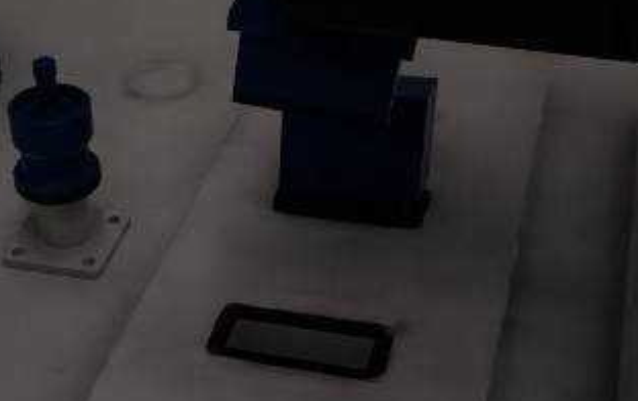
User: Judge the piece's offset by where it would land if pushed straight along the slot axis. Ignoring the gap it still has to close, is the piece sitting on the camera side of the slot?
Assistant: No

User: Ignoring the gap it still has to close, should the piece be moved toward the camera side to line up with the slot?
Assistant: Yes

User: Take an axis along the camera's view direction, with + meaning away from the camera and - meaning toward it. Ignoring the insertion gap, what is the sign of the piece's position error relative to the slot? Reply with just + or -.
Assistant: +

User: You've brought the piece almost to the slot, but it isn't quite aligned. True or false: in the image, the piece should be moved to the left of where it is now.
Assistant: True

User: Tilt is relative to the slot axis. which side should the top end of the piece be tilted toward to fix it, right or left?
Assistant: left
